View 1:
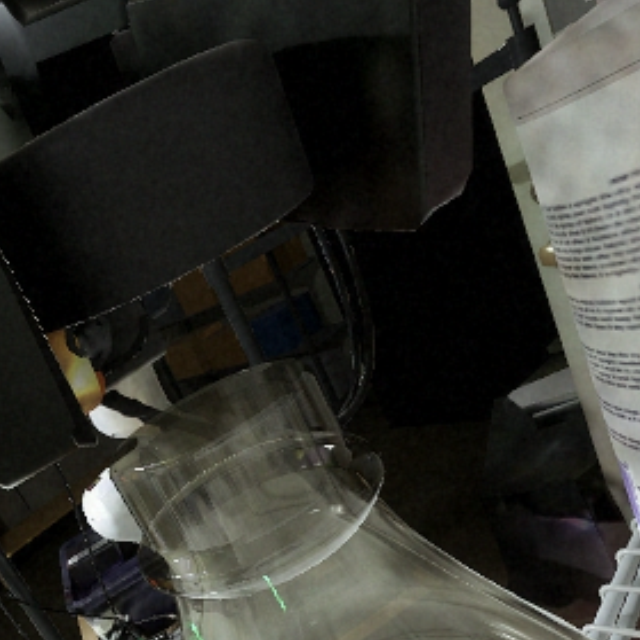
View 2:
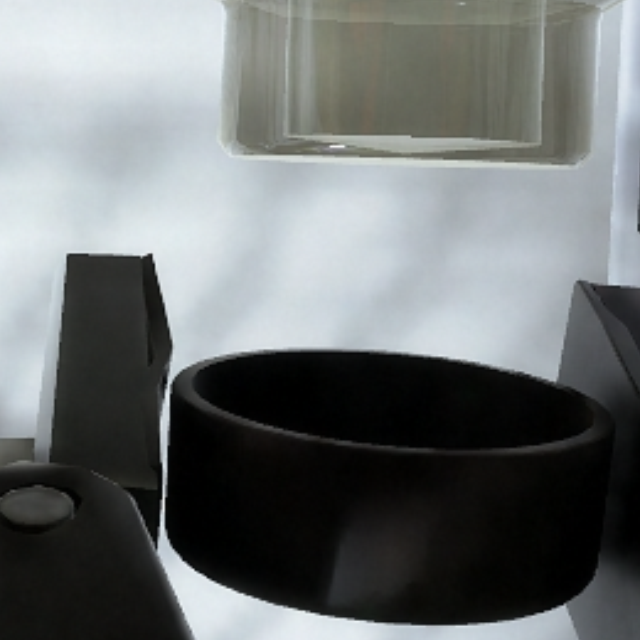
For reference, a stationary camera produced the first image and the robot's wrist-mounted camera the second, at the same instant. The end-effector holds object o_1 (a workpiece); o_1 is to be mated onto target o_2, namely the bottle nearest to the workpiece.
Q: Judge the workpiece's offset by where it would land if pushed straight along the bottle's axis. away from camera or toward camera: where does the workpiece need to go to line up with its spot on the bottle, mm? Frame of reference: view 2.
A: toward camera, 5 mm

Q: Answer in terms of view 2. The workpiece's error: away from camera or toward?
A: Away from the camera.

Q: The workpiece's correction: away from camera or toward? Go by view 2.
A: Toward the camera.

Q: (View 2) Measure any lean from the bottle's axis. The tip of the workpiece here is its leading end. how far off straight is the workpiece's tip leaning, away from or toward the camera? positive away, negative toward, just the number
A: -8.3°

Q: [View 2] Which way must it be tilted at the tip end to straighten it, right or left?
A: left

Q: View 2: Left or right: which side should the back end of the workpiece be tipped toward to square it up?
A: Right

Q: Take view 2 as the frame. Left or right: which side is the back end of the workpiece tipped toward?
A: Left
